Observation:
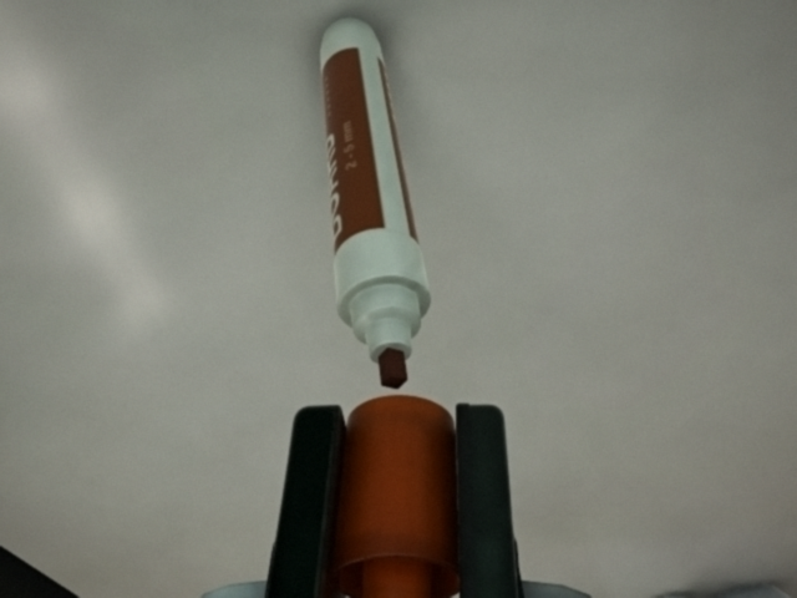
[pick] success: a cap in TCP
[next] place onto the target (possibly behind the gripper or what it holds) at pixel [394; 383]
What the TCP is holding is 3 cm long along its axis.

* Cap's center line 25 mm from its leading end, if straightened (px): [421, 579]

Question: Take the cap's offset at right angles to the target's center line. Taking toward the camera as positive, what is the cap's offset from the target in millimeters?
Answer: -2.0 mm
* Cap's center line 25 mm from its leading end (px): [397, 577]
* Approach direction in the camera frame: [-0.12, -0.77, 0.63]

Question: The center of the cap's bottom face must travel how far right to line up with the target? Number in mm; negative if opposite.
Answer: -0.1

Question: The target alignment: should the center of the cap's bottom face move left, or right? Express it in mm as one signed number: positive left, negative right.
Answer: 0.1
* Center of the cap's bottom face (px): [400, 424]
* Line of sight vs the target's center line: 58°
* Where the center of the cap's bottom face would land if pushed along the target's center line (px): [395, 389]
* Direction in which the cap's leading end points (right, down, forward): [0.02, -0.73, 0.68]

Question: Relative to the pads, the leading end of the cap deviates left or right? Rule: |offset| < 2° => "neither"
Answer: neither

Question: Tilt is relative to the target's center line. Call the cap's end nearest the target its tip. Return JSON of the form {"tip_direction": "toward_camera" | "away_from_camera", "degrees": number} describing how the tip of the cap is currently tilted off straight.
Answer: {"tip_direction": "away_from_camera", "degrees": 4}

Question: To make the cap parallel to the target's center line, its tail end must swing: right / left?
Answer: Right

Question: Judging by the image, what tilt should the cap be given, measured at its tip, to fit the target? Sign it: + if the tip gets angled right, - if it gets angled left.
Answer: -8°
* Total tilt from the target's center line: 9°
